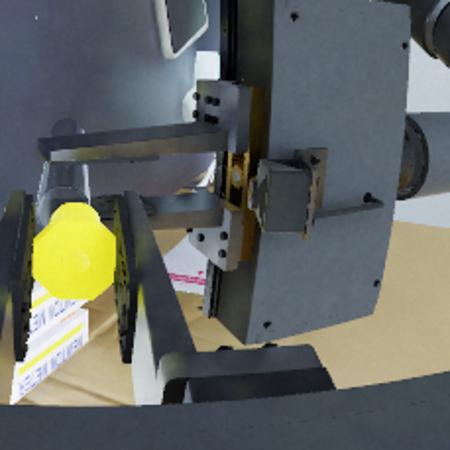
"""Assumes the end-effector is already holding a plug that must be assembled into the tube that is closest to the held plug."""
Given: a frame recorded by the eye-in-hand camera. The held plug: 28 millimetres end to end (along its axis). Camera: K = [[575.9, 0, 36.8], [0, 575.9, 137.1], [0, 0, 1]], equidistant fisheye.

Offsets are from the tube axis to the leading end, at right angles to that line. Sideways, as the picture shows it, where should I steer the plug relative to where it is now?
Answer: Further left
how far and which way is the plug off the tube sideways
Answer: 4.1 mm right
